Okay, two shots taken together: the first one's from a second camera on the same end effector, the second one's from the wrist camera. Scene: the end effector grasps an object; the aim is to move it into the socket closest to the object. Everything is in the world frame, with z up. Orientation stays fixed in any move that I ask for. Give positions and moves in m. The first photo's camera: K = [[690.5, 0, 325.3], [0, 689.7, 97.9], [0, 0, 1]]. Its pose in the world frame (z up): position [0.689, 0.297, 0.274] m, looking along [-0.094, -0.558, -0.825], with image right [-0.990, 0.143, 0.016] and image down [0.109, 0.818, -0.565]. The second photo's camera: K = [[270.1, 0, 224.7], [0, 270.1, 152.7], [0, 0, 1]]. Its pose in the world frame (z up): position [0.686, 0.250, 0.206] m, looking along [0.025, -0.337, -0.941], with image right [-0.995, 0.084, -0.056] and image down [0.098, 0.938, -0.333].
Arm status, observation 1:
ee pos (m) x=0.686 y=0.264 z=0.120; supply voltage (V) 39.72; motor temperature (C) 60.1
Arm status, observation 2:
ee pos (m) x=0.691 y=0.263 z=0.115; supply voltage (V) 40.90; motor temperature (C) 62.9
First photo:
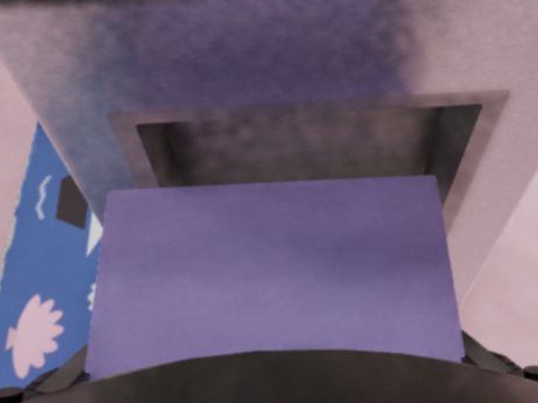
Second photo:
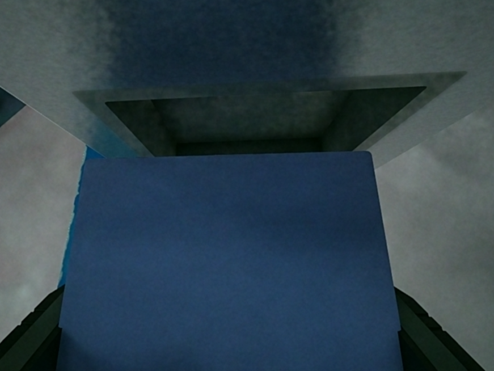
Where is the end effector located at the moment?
x=0.691 y=0.263 z=0.115
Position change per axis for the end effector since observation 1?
x=0.005 y=-0.001 z=-0.005
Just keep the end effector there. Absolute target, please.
x=0.691 y=0.263 z=0.115
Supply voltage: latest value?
40.90 V
